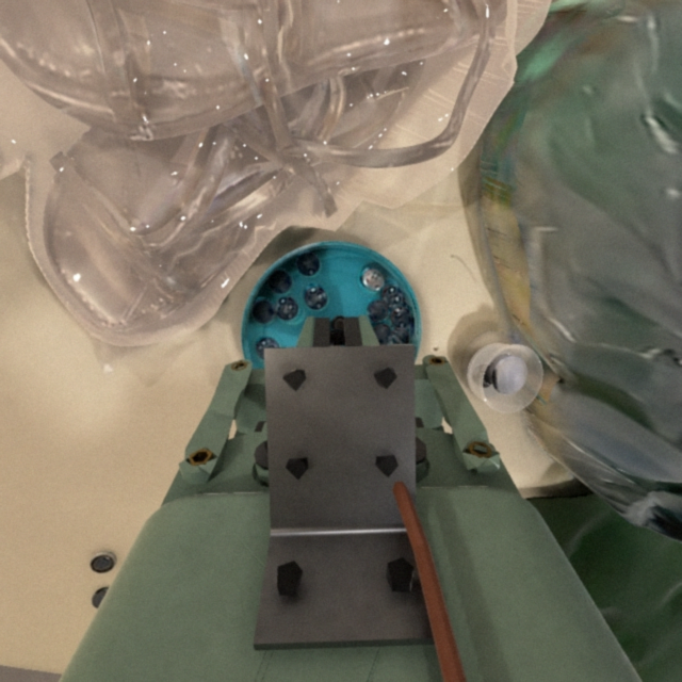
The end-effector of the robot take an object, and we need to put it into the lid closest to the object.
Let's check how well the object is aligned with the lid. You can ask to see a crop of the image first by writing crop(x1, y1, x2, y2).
crop(160, 200, 480, 520)
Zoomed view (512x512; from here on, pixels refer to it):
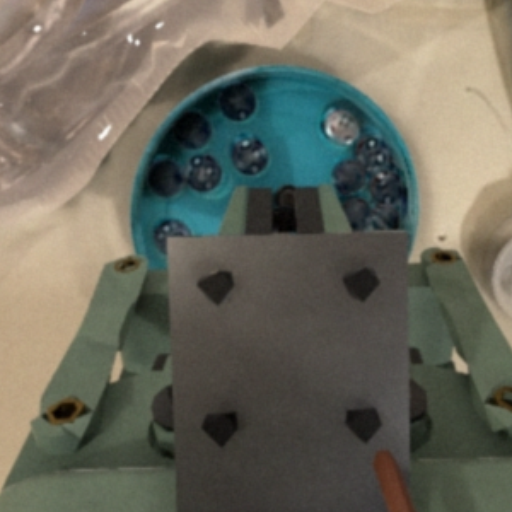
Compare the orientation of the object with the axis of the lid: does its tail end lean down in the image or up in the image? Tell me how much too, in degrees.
Unclear from this view: somewhere between 4 degrees down and 43 degrees down. I'd look again from closer, or from another side.
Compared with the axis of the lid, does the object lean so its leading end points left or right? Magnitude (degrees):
Unclear from this view: probably between 3 degrees right and 42 degrees right. I'd look again from closer, or from another side.
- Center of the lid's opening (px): [283, 217]
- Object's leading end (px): [284, 221]
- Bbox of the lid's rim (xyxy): [136, 71, 414, 351]
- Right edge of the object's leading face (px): [303, 222]
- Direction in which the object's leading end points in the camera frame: [-0.03, -0.54, 0.84]
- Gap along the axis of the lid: 6 mm
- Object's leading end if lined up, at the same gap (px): [286, 220]
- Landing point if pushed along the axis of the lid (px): [280, 218]
